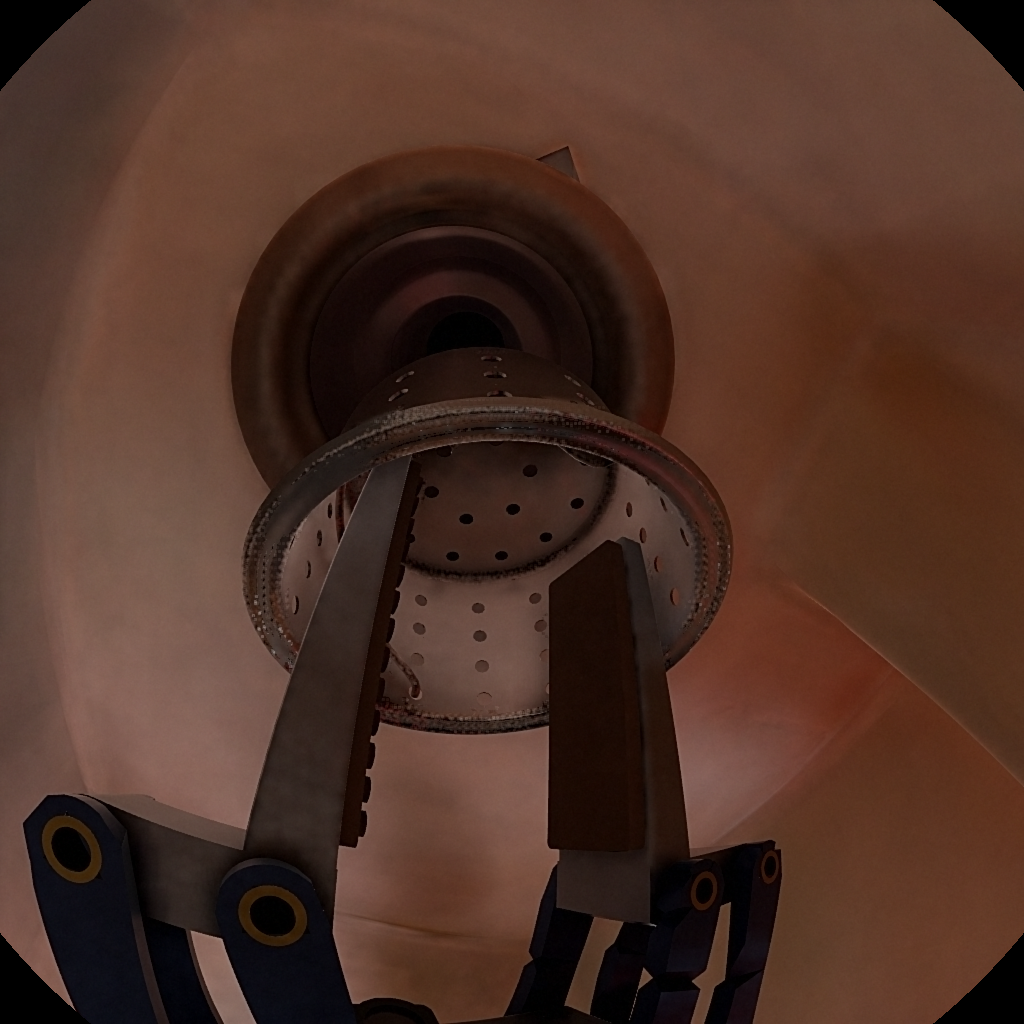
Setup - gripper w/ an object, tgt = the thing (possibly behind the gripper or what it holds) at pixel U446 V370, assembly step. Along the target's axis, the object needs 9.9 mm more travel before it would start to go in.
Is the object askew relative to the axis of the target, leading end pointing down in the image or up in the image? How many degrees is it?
Up, 17.5 degrees

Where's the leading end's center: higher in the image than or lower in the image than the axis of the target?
Lower

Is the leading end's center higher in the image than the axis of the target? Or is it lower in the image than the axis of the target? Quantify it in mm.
Lower, 23.7 mm

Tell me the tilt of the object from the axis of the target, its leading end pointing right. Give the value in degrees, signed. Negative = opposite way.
-1.8

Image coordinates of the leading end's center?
(480, 480)

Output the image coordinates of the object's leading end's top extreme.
(479, 344)

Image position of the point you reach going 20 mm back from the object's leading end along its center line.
(485, 541)

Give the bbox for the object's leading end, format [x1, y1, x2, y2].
[341, 344, 617, 576]

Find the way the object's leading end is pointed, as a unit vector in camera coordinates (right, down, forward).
[-0.10, -0.63, 0.77]

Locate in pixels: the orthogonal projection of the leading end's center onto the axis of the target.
(442, 374)

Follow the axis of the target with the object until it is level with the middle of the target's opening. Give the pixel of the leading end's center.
(479, 467)
